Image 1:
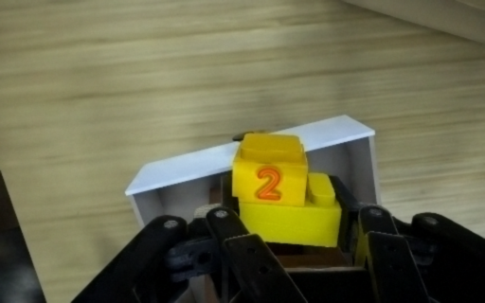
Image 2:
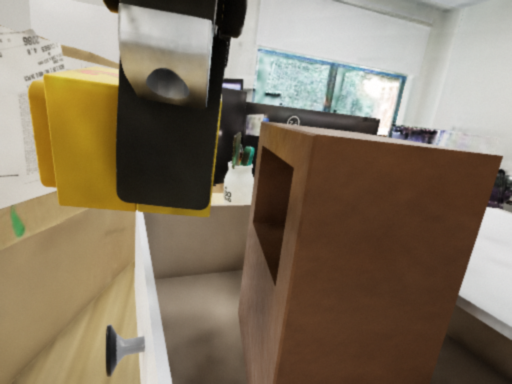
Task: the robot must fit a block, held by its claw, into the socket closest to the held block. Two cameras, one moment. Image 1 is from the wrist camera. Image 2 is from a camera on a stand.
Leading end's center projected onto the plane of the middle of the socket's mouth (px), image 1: (280, 258)
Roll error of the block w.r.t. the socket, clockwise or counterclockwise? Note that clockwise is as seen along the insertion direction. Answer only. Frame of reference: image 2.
Clockwise
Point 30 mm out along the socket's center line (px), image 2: (178, 196)
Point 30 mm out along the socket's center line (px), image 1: (273, 189)
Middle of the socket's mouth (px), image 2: (267, 202)
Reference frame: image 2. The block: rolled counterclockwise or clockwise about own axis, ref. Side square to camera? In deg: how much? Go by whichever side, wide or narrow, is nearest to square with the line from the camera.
15.2° clockwise
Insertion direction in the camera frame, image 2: [0.98, 0.08, 0.16]
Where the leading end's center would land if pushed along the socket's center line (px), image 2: (274, 145)
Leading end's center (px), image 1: (282, 225)
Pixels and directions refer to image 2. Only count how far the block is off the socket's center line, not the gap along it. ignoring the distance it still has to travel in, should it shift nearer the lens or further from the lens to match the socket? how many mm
further from the lens, 1.4 mm
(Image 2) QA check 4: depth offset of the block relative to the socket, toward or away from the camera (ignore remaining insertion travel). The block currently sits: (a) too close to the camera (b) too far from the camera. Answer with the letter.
a
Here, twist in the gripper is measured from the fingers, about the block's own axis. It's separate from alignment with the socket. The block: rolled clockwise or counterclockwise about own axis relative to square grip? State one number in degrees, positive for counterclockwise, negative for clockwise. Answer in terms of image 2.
-8.8
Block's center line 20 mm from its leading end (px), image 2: (151, 131)
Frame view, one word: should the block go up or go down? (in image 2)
down
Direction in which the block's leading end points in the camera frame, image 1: [-0.03, 0.95, 0.31]
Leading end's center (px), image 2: (215, 139)
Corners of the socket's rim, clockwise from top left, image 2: (262, 145), (294, 167), (275, 287), (252, 223)
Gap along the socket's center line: 1.94 cm
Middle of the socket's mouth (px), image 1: (270, 237)
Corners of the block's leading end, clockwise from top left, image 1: (238, 206), (326, 213), (337, 248), (231, 239)
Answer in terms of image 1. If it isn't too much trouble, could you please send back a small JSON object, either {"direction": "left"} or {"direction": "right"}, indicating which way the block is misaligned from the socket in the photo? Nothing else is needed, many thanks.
{"direction": "right"}
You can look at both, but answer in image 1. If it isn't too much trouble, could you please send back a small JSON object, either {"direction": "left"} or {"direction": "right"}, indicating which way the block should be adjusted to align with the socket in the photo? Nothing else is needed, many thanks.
{"direction": "left"}
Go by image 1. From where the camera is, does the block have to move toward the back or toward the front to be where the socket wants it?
back
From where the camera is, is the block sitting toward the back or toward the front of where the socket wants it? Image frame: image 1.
front
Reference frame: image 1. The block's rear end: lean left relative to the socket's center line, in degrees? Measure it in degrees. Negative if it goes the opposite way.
-0.2
